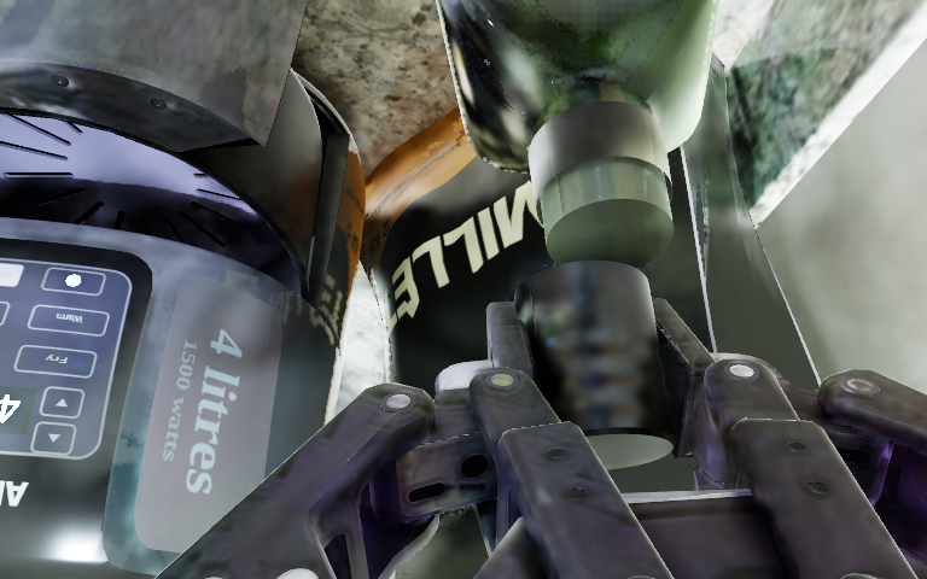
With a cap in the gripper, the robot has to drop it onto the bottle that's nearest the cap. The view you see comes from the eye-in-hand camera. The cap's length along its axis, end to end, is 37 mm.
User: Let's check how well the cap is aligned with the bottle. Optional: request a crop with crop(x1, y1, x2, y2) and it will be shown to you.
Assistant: crop(390, 30, 840, 480)
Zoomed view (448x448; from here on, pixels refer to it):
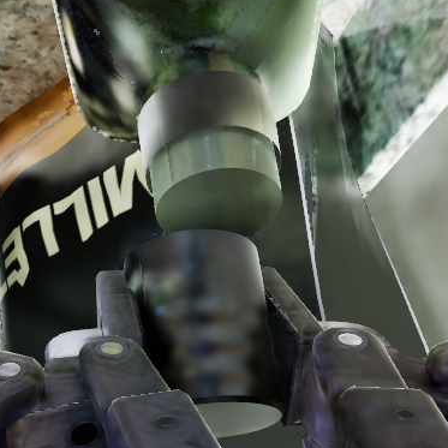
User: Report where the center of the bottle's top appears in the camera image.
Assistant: [218, 208]
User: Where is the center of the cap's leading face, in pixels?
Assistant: [189, 262]
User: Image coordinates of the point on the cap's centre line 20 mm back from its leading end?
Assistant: [200, 343]
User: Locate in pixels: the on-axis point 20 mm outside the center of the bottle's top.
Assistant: [230, 287]
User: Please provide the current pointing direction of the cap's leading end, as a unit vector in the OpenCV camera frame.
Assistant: [-0.04, -0.88, 0.47]
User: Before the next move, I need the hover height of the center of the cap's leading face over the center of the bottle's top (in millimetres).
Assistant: 5
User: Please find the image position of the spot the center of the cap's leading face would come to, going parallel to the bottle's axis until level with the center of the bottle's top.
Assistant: [187, 245]
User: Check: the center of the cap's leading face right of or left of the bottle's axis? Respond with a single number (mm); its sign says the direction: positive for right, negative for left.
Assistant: -8
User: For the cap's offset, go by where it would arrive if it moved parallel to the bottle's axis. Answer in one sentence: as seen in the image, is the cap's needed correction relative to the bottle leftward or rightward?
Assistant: Its needed correction is rightward.
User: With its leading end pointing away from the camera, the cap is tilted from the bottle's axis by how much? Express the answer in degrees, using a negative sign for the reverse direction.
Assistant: -5.2
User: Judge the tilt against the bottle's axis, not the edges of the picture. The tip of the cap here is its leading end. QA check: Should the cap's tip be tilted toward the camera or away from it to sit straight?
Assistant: The tip should be tilted 5.2° away from the camera.
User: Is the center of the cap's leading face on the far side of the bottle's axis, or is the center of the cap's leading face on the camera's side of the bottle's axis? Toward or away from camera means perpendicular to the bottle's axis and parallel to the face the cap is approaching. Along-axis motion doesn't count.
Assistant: far side
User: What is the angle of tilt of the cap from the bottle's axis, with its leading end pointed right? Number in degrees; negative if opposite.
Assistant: -0.2
